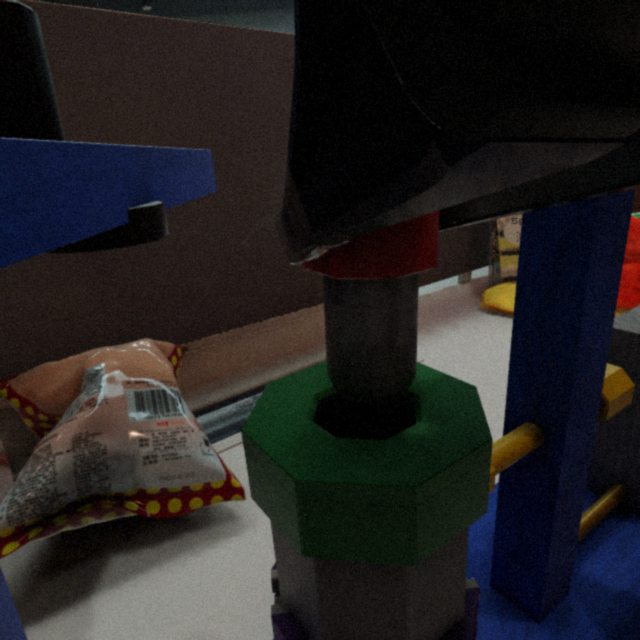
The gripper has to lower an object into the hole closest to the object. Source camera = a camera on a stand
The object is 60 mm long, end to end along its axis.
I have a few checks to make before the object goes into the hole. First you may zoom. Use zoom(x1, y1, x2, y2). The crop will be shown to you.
zoom(220, 230, 520, 530)
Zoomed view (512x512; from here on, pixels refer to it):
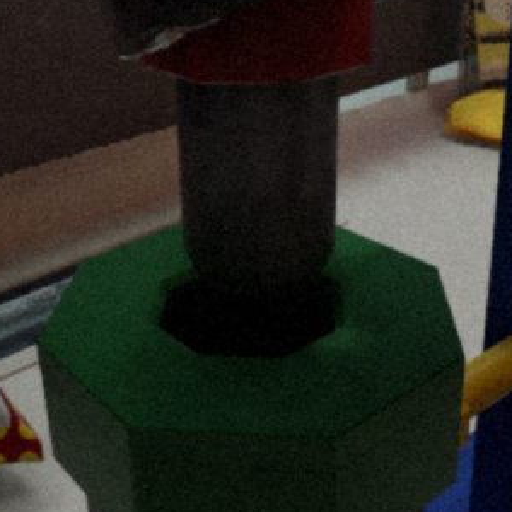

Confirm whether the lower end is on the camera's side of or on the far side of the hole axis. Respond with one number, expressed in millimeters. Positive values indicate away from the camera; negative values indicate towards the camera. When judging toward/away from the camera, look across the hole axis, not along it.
8

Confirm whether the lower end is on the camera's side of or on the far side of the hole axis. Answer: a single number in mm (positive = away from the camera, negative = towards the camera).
8

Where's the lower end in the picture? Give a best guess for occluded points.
(258, 266)

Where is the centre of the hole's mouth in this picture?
(245, 303)

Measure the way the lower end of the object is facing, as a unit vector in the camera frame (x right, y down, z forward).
[0.05, 0.94, 0.35]

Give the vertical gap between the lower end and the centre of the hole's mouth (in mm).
2

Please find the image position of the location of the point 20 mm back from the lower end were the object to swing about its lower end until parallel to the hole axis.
(256, 154)

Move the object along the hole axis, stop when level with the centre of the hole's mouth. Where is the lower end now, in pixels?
(258, 278)
